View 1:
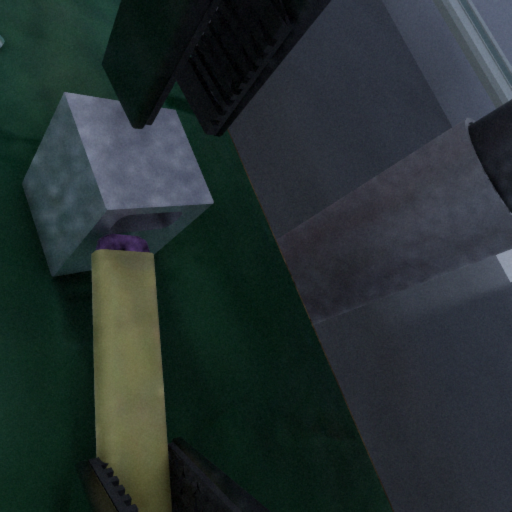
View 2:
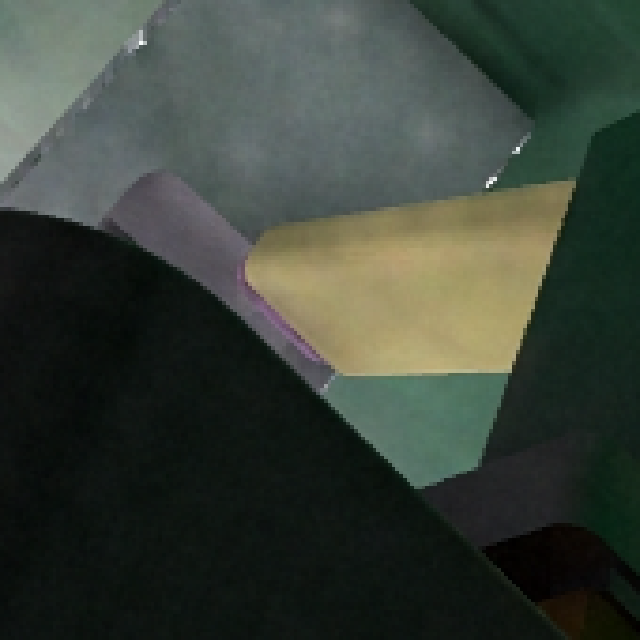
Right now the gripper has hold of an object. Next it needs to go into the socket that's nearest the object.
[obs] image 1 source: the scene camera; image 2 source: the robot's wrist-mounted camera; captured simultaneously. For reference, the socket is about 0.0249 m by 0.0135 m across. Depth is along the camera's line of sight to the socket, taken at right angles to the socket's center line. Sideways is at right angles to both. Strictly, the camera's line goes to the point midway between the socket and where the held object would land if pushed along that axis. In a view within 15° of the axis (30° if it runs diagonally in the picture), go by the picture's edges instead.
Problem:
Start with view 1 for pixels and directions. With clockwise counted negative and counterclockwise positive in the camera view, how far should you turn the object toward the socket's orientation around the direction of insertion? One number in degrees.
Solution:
-2.8°
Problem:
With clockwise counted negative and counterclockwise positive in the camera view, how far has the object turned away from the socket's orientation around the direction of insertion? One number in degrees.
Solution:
+2.8°
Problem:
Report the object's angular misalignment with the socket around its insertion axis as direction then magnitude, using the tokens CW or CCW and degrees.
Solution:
CCW 2.8
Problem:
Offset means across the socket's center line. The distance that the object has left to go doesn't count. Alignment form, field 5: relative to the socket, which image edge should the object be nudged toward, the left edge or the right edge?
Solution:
Right edge
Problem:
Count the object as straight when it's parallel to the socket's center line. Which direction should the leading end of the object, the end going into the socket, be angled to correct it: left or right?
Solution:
left
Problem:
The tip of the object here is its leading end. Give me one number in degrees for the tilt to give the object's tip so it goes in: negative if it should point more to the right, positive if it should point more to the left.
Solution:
+15.4°
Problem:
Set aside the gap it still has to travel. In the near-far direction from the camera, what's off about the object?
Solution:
It's too near the camera.
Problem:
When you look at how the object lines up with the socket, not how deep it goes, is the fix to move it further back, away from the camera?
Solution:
Yes
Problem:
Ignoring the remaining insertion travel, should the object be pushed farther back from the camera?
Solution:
Yes.
